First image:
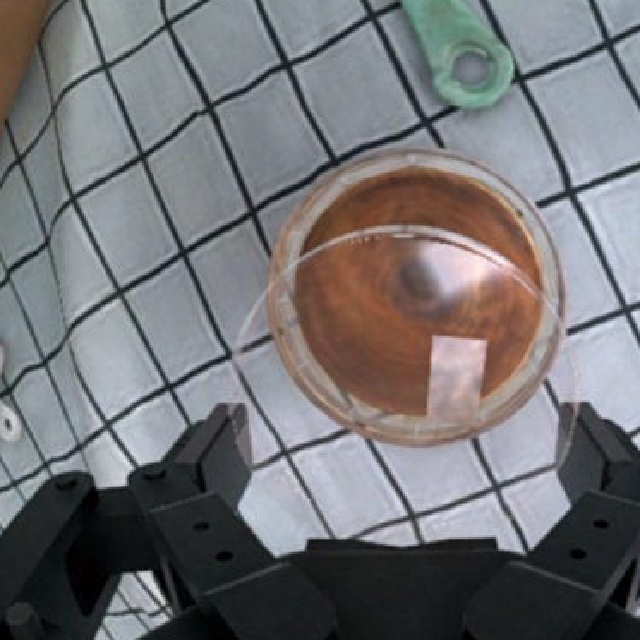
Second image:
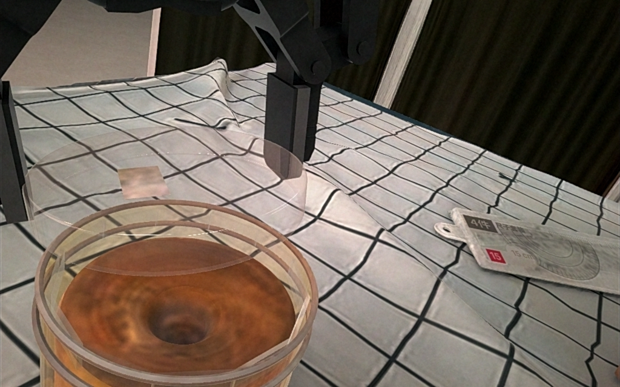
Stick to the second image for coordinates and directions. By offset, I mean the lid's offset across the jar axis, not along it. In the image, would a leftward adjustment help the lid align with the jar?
No
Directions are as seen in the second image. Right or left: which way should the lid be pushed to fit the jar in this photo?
It should be pushed to the right.
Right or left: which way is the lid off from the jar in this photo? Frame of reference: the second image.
It's off to the left.
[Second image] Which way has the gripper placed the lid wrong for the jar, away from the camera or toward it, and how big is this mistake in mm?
Away from the camera, 20.5 mm.
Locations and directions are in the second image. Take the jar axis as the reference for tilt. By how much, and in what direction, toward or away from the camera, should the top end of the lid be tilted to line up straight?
3.2° toward the camera
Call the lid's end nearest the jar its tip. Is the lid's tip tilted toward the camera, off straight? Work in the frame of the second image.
Yes.
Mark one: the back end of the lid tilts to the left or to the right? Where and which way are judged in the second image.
left
